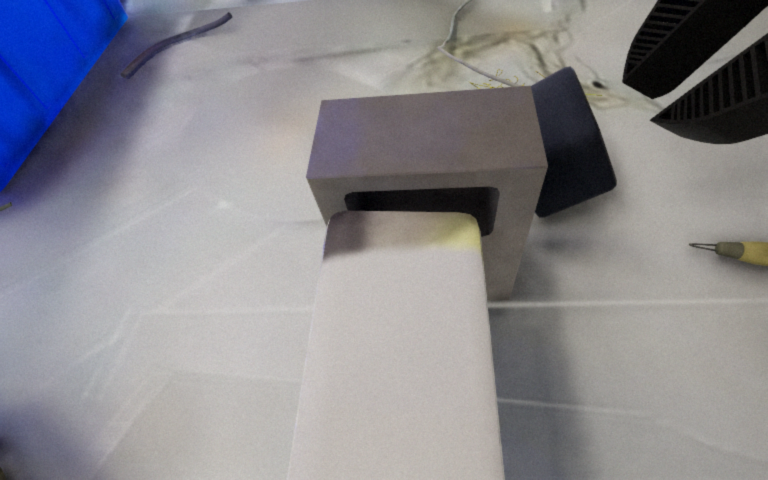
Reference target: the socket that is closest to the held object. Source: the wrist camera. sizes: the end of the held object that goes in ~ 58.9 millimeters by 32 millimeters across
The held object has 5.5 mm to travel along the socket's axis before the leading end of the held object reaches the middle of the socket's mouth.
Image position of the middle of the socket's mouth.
(421, 215)

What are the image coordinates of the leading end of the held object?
(402, 230)

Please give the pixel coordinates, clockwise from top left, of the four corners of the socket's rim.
(341, 192), (500, 186), (492, 236), (356, 239)

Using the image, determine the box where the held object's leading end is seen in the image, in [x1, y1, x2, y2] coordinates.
[335, 206, 472, 251]

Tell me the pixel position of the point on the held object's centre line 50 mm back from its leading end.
(400, 348)

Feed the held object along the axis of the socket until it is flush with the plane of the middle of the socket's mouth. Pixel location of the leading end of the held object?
(403, 219)

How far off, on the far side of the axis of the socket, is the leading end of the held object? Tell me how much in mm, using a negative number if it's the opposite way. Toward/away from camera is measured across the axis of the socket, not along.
3.0

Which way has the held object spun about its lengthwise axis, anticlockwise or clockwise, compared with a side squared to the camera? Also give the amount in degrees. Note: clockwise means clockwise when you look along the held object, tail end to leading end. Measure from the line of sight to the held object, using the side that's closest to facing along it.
0 degrees

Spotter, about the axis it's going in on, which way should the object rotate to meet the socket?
Counterclockwise

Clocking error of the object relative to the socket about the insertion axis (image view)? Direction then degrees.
CW 6 deg
